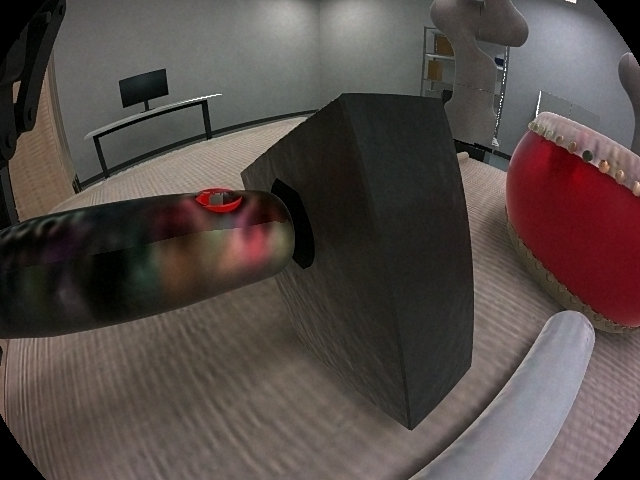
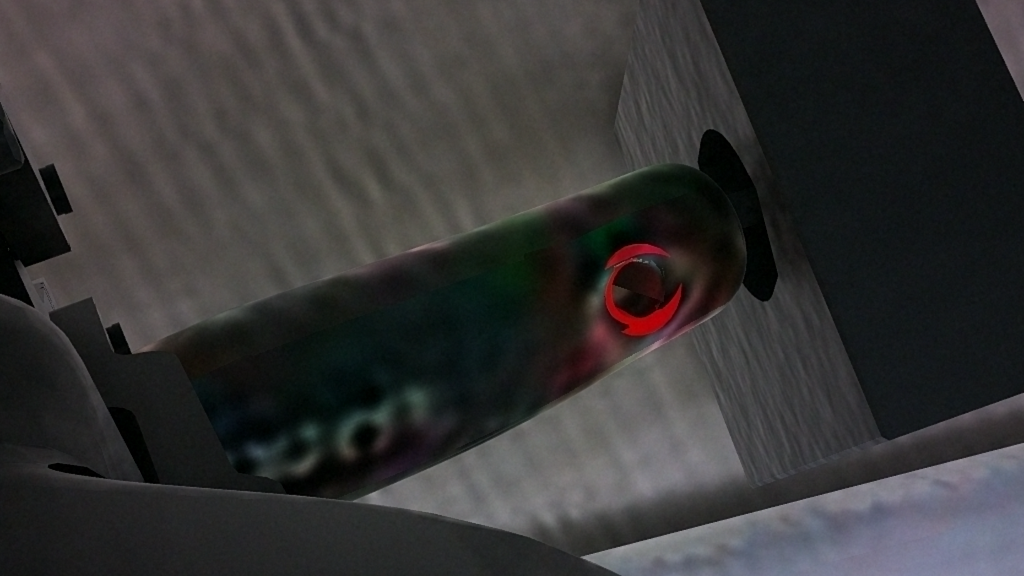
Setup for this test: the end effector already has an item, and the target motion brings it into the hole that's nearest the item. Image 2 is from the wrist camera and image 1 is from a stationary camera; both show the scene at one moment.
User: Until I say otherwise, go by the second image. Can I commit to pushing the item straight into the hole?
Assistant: Not yet. Tilt the item's rear end 6° up in the image and 9° away from the camera, pivoting on its leading end. Then slide it straight in.
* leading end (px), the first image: (283, 227)
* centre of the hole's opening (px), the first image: (290, 225)
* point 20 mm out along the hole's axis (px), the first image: (231, 247)
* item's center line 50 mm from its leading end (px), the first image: (120, 268)
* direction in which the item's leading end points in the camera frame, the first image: [0.78, -0.22, 0.58]
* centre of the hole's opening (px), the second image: (735, 215)
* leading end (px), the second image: (720, 220)
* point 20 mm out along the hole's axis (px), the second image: (614, 255)
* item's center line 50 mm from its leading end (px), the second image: (430, 354)
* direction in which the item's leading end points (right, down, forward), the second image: [0.89, -0.40, 0.22]
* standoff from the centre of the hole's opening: 2.5 mm
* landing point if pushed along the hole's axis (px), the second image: (735, 215)
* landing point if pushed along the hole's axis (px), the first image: (290, 224)
